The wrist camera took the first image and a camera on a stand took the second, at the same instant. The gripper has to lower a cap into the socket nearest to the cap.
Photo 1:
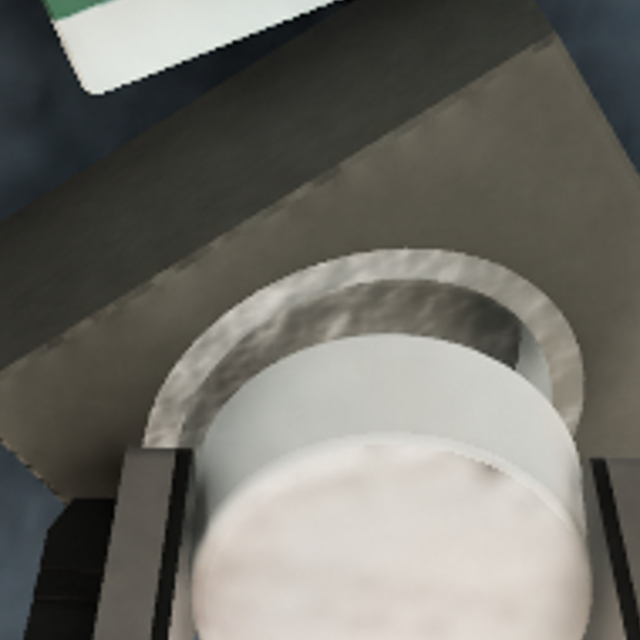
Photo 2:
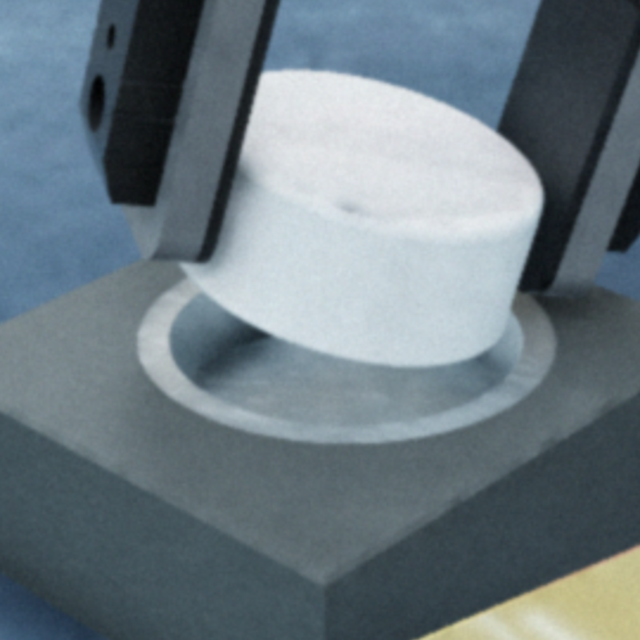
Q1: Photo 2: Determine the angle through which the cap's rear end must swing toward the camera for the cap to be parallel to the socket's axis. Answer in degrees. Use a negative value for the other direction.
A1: 0
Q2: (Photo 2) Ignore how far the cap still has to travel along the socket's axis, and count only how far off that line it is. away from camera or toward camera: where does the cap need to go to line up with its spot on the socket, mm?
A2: toward camera, 2 mm
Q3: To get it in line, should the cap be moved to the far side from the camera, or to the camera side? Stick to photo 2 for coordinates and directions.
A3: To the camera side, 2 mm.
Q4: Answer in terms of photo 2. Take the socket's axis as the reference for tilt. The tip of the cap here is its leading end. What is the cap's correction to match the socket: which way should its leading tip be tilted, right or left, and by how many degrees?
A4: Right, 15 degrees
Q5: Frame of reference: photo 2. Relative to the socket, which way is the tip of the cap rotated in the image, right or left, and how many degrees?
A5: Left, 15 degrees
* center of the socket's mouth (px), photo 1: (367, 433)
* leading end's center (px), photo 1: (387, 492)
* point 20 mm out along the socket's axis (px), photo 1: (419, 567)
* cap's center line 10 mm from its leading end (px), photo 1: (388, 555)
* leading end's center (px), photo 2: (337, 273)
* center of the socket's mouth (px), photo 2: (344, 335)
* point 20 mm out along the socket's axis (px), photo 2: (344, 181)
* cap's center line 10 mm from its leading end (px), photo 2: (360, 199)
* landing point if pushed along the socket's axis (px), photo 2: (337, 328)
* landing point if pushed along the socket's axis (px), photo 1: (369, 445)
